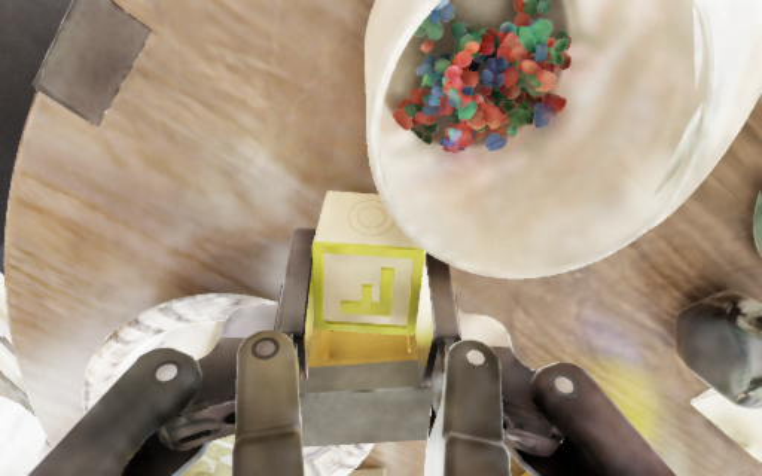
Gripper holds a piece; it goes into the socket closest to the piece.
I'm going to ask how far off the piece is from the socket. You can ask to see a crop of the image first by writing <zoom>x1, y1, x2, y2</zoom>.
<zoom>240, 196, 520, 476</zoom>
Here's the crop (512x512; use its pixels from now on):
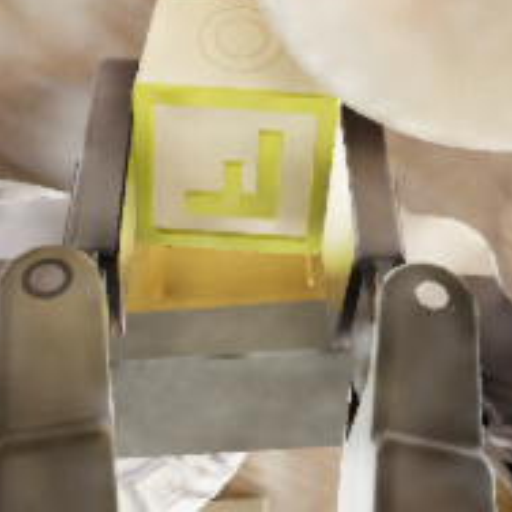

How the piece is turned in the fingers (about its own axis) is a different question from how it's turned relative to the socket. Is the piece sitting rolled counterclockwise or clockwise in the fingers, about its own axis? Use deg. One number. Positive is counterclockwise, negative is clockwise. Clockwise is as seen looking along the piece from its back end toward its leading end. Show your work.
Across its leading end, its midline runs from (148, 181) to (317, 193)
Square in the fingers, that would run from (148, 185) to (317, 190)
So it's rolled about 3° clockwise
Answer: -3

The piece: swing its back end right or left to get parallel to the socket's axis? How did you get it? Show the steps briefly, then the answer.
Leading end at (233, 187)
20 mm back along its center line: (240, 88)
If it were straight, that would be at (222, 88)
The difference has a component of 18.3 px right
At about 6.35 px/mm, that's 18.3 / 6.35 = 2.9 mm
Its back end leans asin(2.9 / 20) = 8° that way, so its leading end points left
Answer: left

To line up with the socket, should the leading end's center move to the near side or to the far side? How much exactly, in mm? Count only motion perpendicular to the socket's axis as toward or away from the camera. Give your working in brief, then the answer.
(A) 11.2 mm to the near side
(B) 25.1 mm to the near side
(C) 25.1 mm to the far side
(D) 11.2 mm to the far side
Leading end at (233, 187), socket at (228, 231)
Gap along the axis ≈ 19.3 mm
Pushed straight in, it lands at (242, 271)
Its miss has a component of 41.7 px to the near side
Scale that way ≈ 3.71 px/mm
Offset = 41.7 / 3.71 = 11.2 mm
Answer: D

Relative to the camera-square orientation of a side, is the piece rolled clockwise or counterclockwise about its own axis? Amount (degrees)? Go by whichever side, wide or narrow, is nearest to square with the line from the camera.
0°
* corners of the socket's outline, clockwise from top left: (158, 183), (302, 173), (312, 287), (143, 298)
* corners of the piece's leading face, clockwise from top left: (159, 128), (314, 140), (321, 257), (135, 244)
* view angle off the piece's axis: 51°
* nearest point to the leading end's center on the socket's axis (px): (218, 149)
